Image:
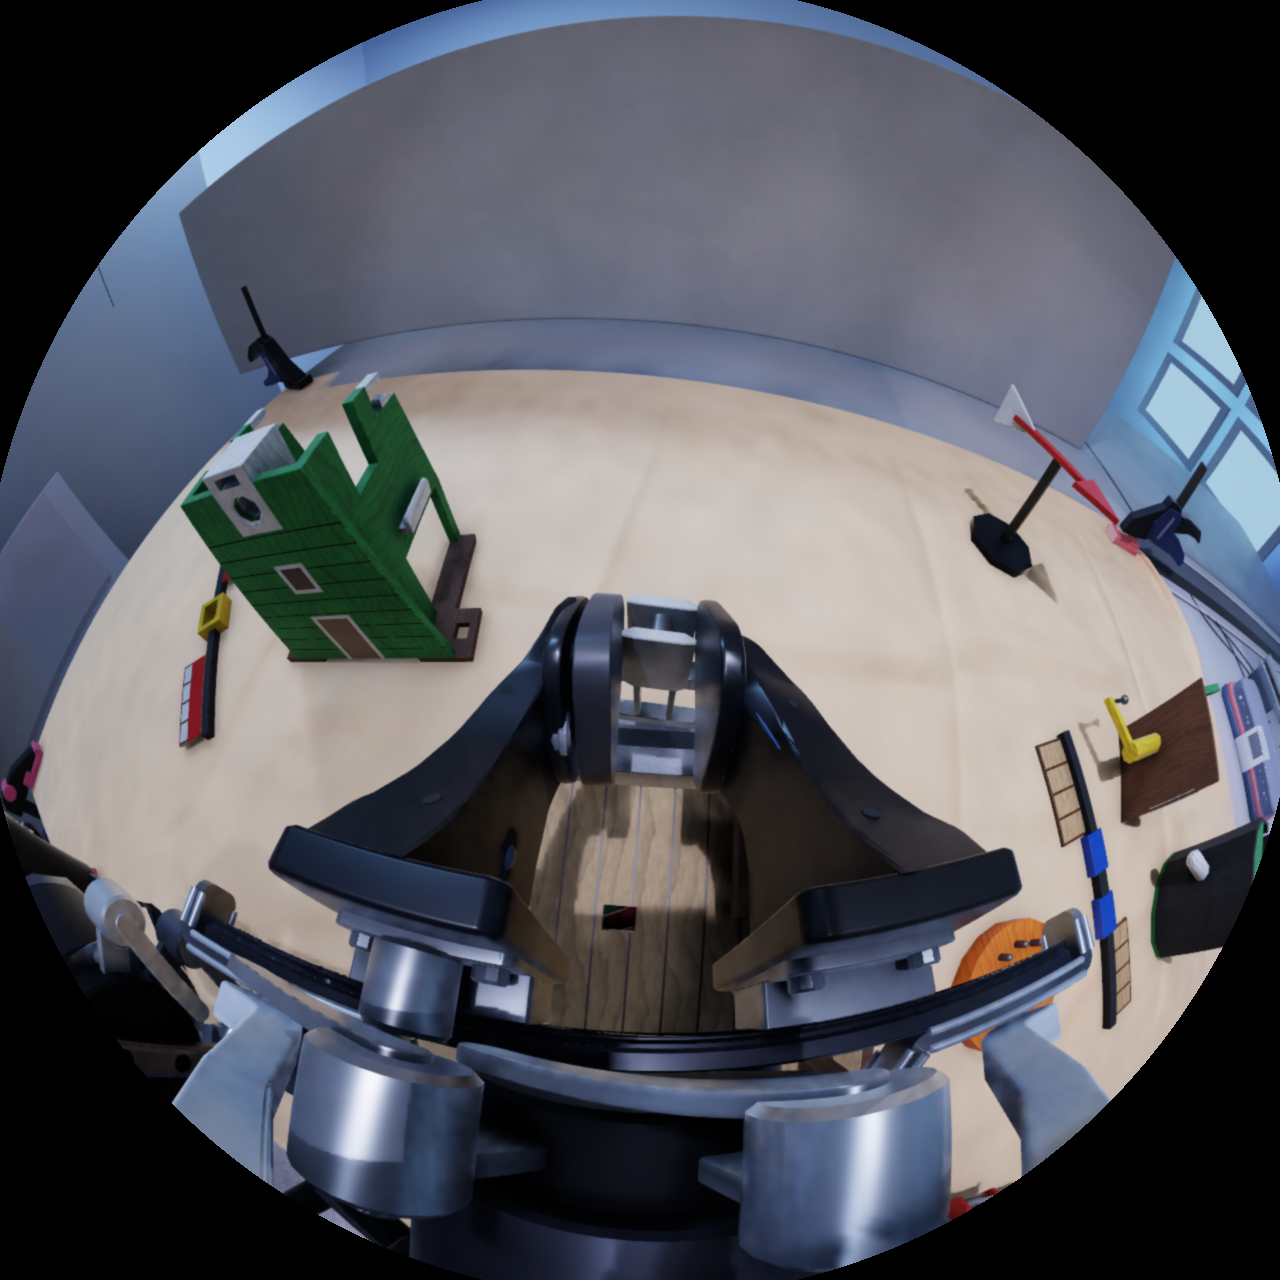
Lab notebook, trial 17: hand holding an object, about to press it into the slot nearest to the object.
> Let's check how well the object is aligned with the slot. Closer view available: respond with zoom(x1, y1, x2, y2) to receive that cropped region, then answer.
zoom(550, 570, 750, 770)
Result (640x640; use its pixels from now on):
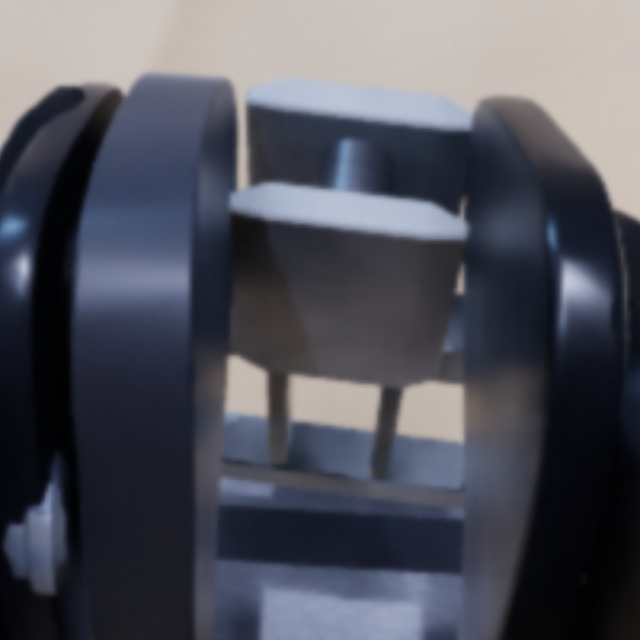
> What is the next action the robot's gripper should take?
Turn the object 4.0° counterclockwise, as seen from its top. Move the object 2.0 mm right and 2.2 mm toward the camera. Then push it straight in.
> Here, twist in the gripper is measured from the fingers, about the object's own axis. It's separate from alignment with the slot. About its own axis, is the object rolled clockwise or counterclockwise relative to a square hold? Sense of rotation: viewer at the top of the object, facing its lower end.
Clockwise
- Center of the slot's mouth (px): (339, 540)
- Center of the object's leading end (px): (327, 479)
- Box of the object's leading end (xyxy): [147, 438, 507, 518]
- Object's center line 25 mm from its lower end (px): (335, 387)
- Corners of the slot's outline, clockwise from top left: (162, 499), (518, 522), (518, 577), (156, 554)
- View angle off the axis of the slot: 19.3°
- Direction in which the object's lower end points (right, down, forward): [-0.01, 0.52, 0.85]
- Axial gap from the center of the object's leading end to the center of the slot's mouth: 14.1 mm
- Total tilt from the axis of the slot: 0.3°
